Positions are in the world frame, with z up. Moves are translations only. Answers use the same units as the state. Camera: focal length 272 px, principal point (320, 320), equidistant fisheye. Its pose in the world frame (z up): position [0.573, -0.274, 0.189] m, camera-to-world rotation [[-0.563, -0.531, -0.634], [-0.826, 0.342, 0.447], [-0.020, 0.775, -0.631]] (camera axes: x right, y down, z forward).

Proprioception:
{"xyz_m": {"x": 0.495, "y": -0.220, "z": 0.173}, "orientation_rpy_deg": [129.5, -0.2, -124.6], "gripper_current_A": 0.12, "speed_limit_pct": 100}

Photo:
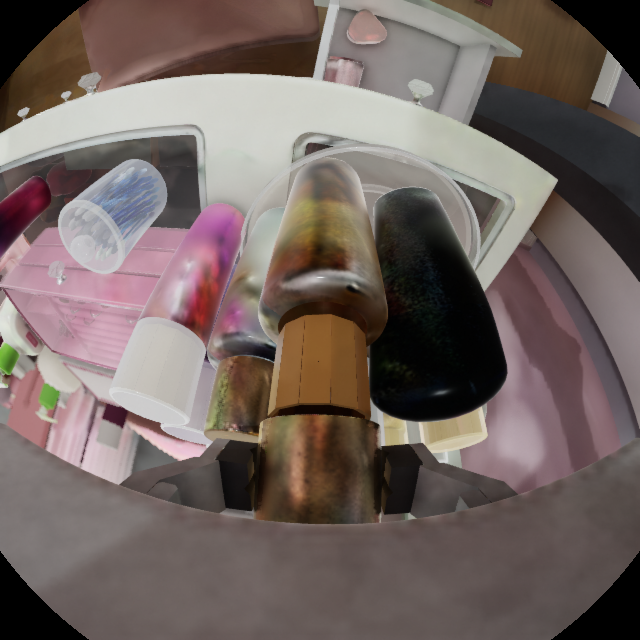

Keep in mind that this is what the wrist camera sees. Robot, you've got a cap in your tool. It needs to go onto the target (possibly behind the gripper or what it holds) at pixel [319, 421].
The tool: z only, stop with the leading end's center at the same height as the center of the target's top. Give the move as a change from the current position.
{"x": 0.000, "y": 0.000, "z": -0.002}
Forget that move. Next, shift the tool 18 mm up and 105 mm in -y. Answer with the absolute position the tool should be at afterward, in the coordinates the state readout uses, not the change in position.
{"x": 0.495, "y": -0.325, "z": 0.191}
